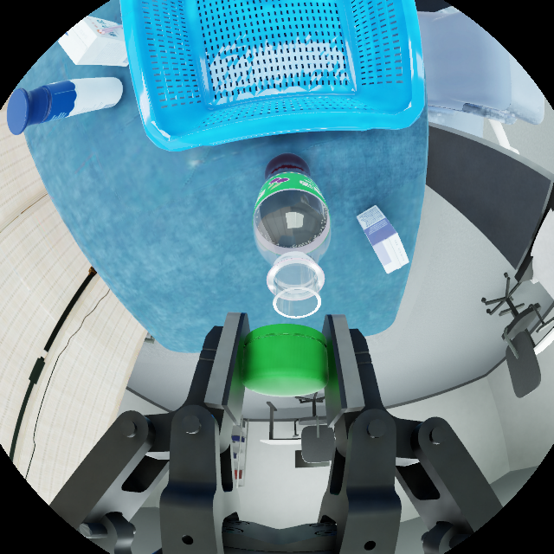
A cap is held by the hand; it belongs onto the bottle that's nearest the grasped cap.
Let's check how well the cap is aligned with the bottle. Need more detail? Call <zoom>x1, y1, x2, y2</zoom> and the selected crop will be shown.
<zoom>200, 170, 450, 420</zoom>
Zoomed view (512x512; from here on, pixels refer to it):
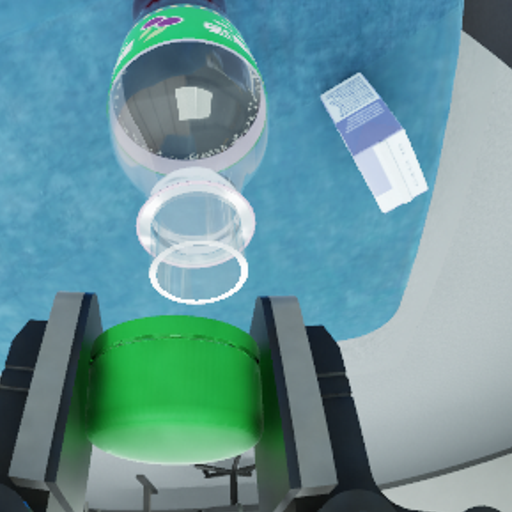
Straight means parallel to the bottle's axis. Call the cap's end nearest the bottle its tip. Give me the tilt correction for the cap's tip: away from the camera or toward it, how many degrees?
Away from the camera, 3°
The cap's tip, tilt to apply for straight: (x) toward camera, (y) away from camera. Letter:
y
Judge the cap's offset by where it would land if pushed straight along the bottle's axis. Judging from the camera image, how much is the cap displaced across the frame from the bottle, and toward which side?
5.6 mm toward the left
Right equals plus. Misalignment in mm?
-5.6 mm
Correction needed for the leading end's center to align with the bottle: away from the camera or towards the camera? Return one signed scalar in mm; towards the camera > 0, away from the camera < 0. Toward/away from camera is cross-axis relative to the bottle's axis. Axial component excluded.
-14.7
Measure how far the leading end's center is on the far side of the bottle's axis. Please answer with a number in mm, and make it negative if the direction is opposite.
-14.7
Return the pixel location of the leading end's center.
(174, 357)
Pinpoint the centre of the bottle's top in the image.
(198, 274)
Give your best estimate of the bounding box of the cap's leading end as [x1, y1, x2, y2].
[91, 314, 258, 389]
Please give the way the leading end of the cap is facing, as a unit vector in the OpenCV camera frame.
[0.03, -0.72, 0.69]
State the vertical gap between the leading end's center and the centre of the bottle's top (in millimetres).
32.2 mm
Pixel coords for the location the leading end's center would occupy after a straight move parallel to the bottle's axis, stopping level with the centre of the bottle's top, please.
(173, 234)
